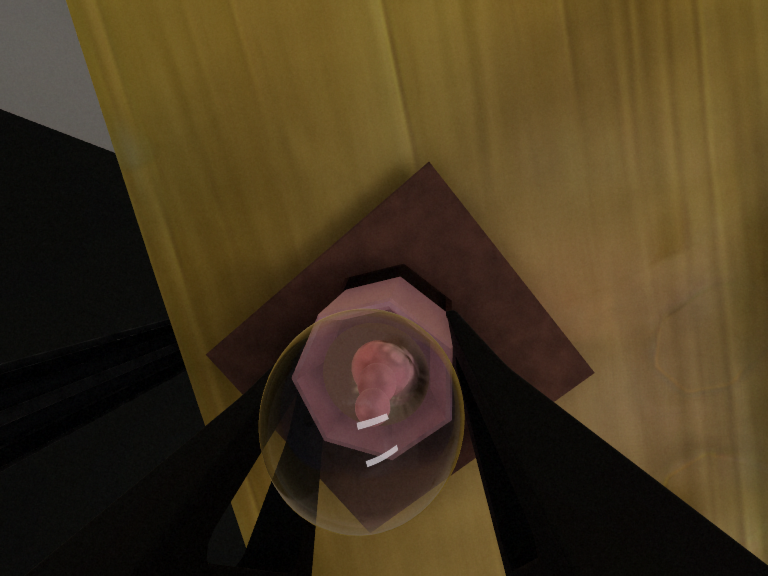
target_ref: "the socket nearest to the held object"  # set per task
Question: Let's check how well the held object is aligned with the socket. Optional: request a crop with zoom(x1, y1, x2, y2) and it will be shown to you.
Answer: zoom(220, 240, 540, 560)
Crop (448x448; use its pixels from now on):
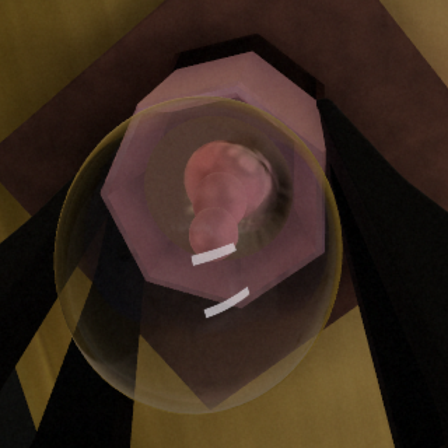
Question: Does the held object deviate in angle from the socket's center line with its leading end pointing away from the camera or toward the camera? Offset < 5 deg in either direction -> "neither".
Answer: neither
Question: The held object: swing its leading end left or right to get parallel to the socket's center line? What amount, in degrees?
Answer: Left, 5.5 deg
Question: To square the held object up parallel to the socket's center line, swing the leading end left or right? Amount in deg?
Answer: Left, 5.5 deg
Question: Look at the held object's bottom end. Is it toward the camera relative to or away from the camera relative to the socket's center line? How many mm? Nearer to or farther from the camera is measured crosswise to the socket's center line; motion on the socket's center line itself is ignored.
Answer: Away, 2 mm
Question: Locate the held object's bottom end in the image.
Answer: (234, 138)
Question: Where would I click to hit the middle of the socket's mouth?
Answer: (237, 127)
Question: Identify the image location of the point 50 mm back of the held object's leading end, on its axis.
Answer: (195, 245)
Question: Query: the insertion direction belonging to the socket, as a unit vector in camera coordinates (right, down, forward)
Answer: [0.03, -0.11, 0.99]
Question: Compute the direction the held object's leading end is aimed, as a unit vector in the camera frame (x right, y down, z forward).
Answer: [0.12, -0.11, 0.99]
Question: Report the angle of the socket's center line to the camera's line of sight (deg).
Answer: 16.0 deg
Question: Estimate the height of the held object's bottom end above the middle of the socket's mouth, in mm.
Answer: 2 mm
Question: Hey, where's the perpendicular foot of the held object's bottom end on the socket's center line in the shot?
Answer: (237, 130)
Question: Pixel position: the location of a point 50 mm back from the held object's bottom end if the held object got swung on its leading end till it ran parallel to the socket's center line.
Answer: (228, 249)
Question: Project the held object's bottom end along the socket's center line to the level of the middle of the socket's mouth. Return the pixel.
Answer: (234, 135)
